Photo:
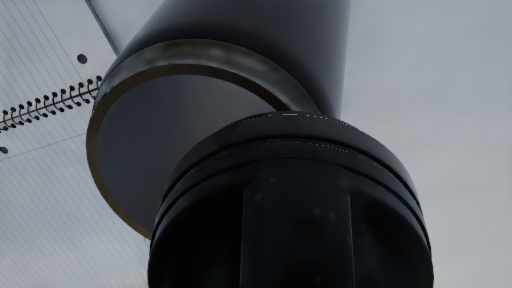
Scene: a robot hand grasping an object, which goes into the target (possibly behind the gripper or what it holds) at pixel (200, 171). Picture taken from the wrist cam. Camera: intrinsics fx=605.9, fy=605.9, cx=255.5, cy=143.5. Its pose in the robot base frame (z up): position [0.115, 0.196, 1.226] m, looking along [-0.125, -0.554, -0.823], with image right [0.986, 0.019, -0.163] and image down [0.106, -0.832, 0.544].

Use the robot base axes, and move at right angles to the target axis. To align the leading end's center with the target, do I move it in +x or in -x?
-x
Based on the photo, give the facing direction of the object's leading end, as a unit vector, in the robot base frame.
[-0.12, 0.02, -0.99]
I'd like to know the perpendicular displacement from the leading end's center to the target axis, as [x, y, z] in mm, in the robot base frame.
[-29.7, 4.2, 0.0]
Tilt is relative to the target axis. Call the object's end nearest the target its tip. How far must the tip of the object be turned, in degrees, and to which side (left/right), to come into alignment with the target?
6.9 degrees, right
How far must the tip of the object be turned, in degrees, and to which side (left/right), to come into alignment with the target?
6.9 degrees, right
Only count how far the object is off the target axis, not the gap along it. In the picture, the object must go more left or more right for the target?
More left
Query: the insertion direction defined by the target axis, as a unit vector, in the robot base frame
[0.00, 0.00, -1.00]
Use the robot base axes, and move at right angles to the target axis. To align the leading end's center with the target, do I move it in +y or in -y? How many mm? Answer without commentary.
4.2 mm +y
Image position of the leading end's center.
[288, 205]
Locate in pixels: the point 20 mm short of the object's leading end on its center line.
[288, 250]
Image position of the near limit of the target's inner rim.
[222, 79]
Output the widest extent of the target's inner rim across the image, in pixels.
217
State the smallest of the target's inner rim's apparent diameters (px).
170
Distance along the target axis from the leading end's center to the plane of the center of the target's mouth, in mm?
6.4 mm
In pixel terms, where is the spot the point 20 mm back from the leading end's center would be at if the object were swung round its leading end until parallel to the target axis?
[280, 248]
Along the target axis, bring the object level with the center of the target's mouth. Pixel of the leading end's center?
[291, 192]
